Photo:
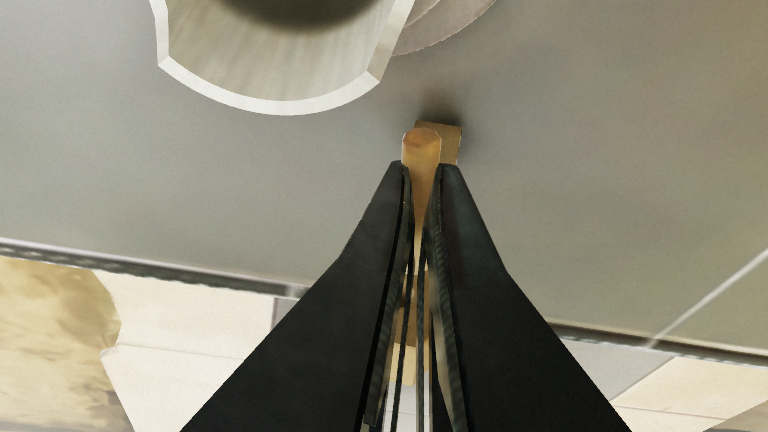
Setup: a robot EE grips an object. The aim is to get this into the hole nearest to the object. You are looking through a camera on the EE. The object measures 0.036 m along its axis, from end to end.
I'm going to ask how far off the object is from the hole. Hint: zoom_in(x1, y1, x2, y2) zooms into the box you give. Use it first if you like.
zoom_in(310, 160, 520, 370)
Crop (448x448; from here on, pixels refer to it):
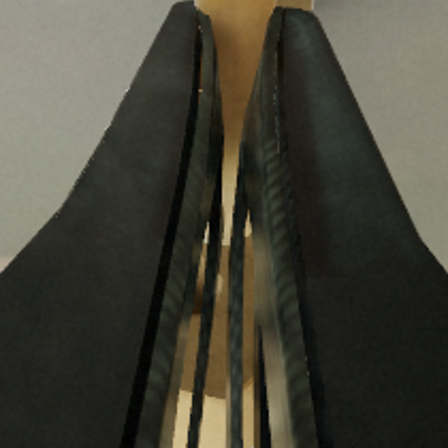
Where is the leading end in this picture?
[219, 224]
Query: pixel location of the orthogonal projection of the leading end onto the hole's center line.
[189, 202]
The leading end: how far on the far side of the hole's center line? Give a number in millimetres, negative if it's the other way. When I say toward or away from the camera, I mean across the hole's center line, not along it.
-3
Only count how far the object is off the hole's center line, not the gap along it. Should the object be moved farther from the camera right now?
Yes
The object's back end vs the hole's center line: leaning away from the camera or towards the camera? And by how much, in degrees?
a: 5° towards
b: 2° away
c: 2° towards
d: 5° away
d
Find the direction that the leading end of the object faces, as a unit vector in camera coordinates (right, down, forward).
[-0.01, 0.72, 0.69]
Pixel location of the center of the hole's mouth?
[184, 282]
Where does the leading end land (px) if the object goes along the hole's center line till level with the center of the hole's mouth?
[211, 304]
